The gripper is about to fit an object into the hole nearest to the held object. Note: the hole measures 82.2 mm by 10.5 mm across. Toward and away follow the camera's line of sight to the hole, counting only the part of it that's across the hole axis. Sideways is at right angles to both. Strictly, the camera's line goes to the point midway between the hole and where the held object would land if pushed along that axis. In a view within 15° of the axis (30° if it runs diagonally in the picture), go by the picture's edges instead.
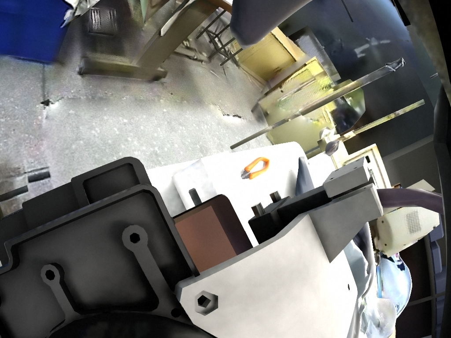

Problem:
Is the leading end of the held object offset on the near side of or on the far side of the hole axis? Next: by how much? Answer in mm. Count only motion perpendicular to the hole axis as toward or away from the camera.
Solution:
29.9 mm to the near side
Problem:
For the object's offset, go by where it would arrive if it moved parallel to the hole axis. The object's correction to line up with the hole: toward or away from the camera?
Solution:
Away
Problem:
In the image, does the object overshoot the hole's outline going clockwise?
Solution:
No.
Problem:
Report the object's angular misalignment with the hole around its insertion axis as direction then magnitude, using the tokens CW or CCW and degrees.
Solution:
CCW 2
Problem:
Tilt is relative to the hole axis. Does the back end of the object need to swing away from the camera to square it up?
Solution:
No
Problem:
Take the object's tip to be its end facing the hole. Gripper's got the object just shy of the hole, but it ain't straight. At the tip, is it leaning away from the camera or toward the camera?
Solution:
Toward
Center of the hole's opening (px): [209, 227]
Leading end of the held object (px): [243, 233]
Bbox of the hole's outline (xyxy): [187, 187, 232, 263]
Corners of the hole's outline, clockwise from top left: [187, 190], [194, 187], [232, 262], [224, 263]
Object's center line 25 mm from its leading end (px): [225, 247]
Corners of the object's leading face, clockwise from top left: [221, 197], [228, 194], [265, 267], [258, 268]
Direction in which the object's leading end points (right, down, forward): [0.64, -0.25, 0.72]
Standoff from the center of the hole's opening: 1.4 mm
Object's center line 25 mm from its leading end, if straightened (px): [228, 247]
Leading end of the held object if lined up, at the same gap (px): [208, 227]
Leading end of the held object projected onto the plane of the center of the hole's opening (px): [244, 232]
